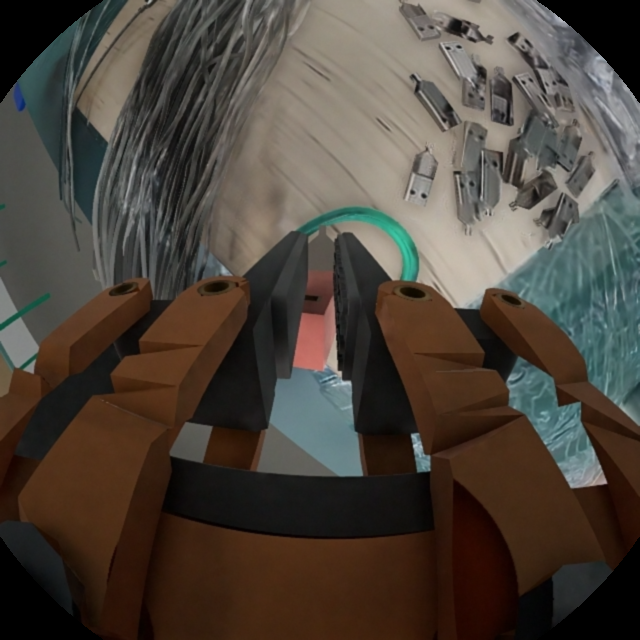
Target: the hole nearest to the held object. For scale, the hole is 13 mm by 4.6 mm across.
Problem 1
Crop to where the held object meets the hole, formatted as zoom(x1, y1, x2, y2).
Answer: zoom(270, 200, 390, 320)
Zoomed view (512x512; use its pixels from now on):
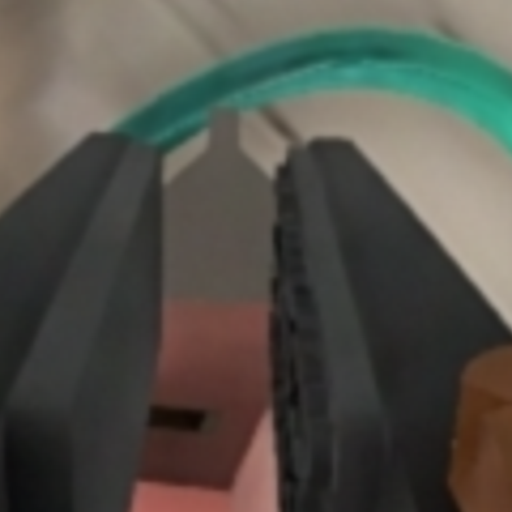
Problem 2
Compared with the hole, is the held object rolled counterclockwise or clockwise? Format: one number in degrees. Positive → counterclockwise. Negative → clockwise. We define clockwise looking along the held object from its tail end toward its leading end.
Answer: 0
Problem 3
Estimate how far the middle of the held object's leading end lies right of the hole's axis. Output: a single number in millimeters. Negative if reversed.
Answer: 7
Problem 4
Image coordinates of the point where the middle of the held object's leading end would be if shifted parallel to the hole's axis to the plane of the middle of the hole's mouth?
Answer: [214, 411]
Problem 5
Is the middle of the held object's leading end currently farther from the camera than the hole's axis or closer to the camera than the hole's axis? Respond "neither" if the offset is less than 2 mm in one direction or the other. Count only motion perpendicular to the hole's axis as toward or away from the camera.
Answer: neither
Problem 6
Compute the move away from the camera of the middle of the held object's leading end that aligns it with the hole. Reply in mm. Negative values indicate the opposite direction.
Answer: -1
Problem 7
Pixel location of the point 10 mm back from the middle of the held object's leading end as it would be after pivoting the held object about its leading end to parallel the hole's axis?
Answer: [215, 200]
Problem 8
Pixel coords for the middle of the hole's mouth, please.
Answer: [139, 414]
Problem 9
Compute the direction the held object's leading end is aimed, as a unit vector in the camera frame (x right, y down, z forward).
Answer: [-0.03, 0.98, 0.21]
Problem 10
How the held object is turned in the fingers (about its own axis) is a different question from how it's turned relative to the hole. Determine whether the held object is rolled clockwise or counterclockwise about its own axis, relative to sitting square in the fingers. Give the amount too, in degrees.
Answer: 11° clockwise
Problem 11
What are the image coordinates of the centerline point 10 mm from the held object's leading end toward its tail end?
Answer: [218, 197]
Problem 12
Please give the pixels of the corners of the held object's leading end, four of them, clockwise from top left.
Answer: [147, 300], [158, 299], [281, 303], [275, 304]
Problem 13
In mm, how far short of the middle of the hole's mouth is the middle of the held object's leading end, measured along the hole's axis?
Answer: 12 mm
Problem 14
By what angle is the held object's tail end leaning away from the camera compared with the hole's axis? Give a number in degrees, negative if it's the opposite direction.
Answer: 17
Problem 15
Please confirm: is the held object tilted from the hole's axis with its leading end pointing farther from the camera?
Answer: No
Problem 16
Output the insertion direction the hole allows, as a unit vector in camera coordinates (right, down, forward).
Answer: [-0.01, 0.87, 0.49]
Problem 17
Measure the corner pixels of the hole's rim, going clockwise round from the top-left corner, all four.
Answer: [84, 399], [208, 411], [197, 431], [69, 418]
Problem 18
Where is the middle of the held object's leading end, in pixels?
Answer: [215, 301]
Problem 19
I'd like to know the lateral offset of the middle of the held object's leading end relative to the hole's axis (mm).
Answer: 7
